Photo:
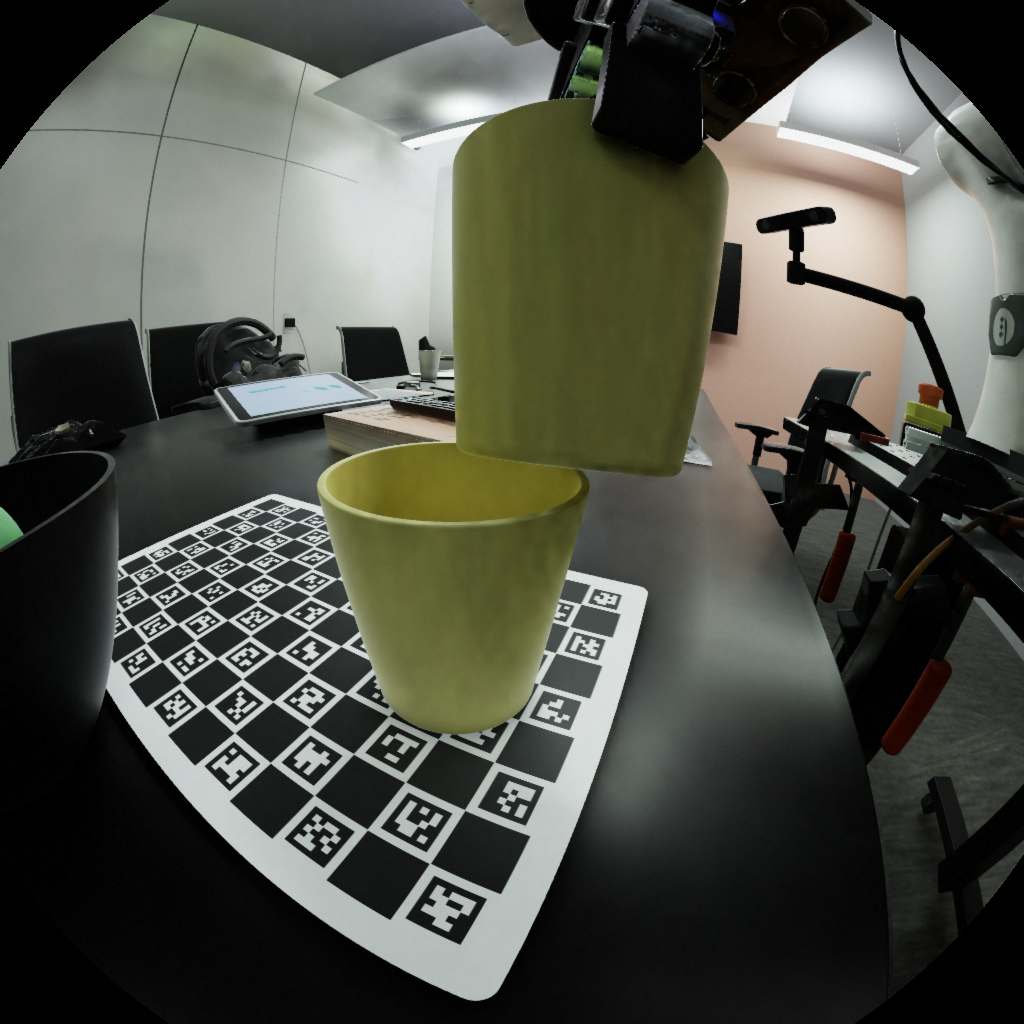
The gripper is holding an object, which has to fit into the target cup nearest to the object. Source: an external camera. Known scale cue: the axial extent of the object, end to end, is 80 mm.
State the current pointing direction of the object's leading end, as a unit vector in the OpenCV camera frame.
[-0.10, 0.98, 0.17]
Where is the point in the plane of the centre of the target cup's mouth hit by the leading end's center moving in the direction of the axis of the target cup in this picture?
x=565, y=488
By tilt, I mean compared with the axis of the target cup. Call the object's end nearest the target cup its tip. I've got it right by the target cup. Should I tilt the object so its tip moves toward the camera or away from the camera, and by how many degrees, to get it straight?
Tip away from the camera, 12°
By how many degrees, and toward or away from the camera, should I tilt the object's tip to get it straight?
12 degrees, away from the camera.
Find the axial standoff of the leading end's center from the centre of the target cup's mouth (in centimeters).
0.70 cm
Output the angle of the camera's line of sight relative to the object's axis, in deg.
87 degrees
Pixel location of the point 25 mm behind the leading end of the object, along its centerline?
x=577, y=367
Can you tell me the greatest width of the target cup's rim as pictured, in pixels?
254 px
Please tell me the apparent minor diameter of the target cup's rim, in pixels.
78 px
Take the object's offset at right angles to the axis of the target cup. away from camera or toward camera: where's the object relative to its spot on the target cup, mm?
toward camera, 11.0 mm
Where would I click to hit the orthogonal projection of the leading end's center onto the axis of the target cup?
x=453, y=447
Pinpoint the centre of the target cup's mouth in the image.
x=453, y=470
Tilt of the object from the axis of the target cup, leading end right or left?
left
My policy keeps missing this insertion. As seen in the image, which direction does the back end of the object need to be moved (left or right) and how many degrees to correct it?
Left, 3 degrees
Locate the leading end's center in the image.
x=568, y=462
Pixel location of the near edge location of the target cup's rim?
x=430, y=521
